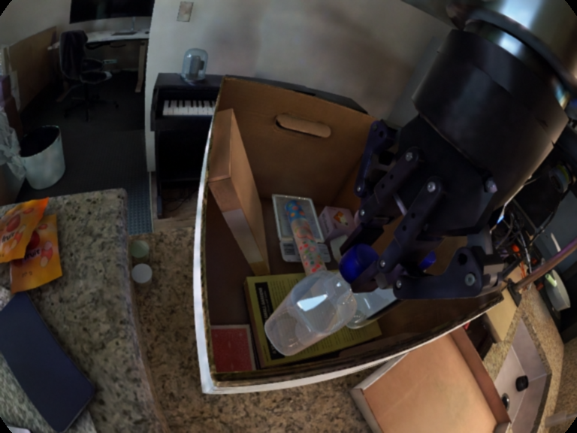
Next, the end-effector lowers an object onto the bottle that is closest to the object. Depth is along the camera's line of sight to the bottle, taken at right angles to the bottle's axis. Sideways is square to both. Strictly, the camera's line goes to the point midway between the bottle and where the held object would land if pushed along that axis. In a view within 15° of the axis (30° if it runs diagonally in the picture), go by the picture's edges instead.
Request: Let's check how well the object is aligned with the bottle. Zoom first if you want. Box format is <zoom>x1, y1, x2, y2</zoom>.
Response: <zoom>290, 240, 390, 340</zoom>
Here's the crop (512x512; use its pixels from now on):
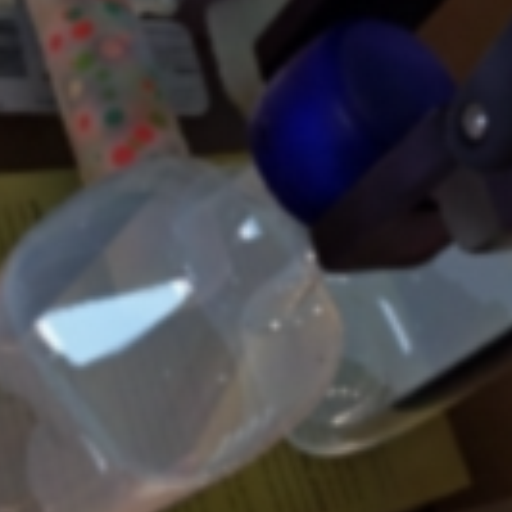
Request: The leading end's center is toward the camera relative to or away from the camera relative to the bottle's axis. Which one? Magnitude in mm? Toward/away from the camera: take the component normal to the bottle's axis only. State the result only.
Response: toward, 5 mm
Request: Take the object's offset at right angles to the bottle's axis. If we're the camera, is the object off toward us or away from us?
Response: toward us
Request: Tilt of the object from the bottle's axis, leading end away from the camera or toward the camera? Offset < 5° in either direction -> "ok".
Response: toward
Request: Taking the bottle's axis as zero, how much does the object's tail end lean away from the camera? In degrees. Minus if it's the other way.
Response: 7
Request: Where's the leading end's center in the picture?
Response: [317, 162]
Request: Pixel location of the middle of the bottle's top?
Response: [310, 195]
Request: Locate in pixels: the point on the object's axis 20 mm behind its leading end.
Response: [398, 96]
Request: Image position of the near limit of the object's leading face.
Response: [274, 204]
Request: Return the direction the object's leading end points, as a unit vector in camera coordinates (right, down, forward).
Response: [-0.44, 0.63, 0.64]
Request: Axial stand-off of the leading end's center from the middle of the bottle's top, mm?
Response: 12 mm
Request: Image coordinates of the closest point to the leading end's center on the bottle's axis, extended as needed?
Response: [347, 160]
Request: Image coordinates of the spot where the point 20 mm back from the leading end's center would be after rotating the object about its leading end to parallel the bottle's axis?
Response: [384, 95]
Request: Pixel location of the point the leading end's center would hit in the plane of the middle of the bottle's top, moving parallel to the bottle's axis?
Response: [281, 197]
